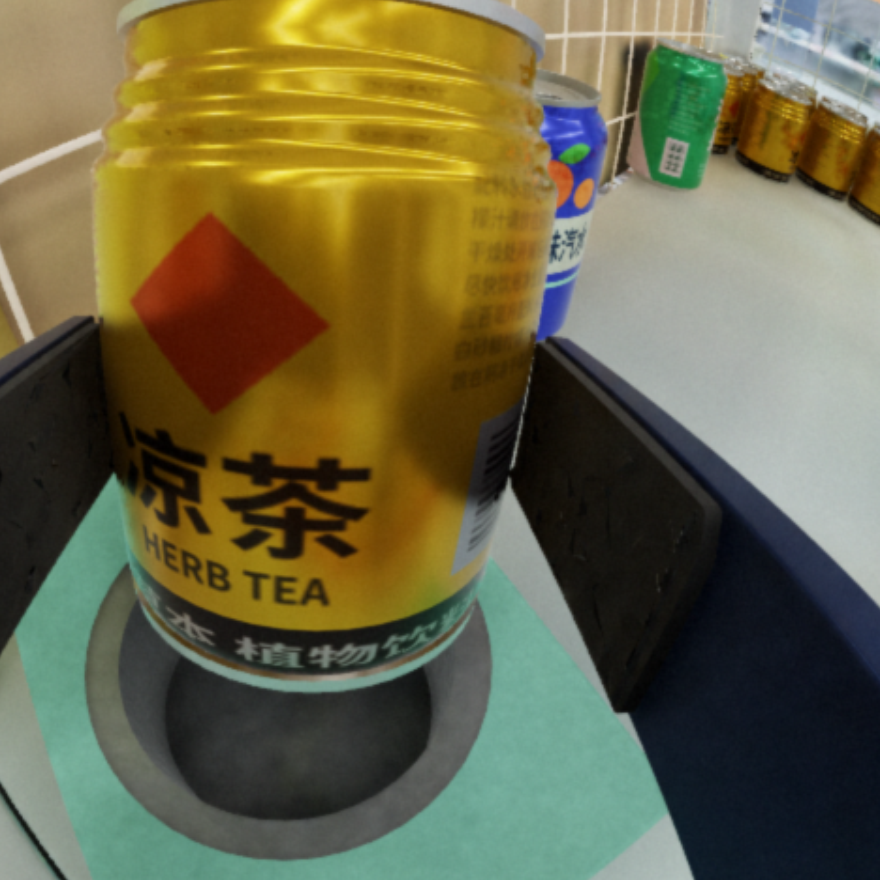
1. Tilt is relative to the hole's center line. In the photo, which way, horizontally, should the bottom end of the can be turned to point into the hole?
Right
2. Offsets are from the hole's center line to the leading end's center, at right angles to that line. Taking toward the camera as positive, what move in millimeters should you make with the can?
10.5 mm
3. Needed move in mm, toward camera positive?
10.5 mm
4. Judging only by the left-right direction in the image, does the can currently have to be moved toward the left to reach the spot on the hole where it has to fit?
Yes
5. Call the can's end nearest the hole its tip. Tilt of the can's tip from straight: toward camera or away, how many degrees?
Toward, 19°
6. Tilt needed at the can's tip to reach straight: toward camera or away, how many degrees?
Away, 19°
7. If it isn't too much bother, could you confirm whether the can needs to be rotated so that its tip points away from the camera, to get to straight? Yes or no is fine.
Yes
